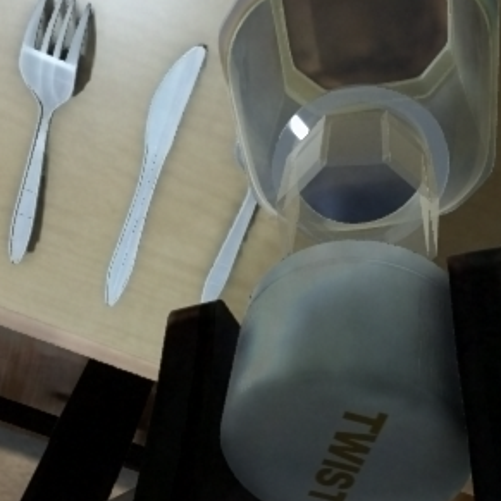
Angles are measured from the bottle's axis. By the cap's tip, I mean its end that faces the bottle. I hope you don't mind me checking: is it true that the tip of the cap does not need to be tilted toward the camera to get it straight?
Yes
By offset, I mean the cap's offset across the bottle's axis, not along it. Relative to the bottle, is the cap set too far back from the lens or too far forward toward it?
Too far back from the lens, 5.8 mm.
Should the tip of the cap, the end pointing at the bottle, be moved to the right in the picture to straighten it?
No
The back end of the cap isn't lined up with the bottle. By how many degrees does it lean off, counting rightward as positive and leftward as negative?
-3°
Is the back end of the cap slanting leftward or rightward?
It slants leftward.
